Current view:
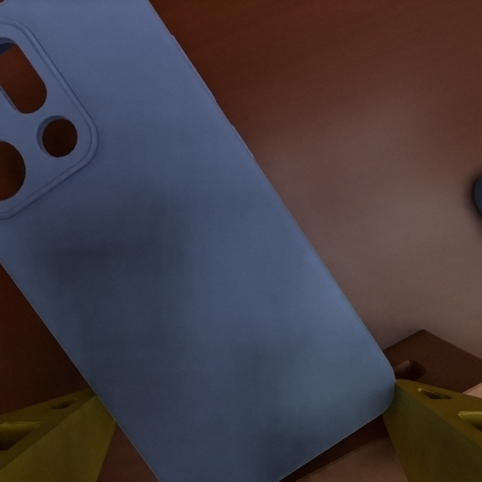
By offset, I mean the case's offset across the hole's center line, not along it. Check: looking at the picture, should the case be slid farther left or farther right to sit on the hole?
Farther right
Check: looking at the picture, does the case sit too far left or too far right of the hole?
Too far left
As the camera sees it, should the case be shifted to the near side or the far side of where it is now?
the far side
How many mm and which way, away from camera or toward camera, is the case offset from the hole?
24 mm toward the camera.
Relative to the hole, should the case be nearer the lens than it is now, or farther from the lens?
Farther
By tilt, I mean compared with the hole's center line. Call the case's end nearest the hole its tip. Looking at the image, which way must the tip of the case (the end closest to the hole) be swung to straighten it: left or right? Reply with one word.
left
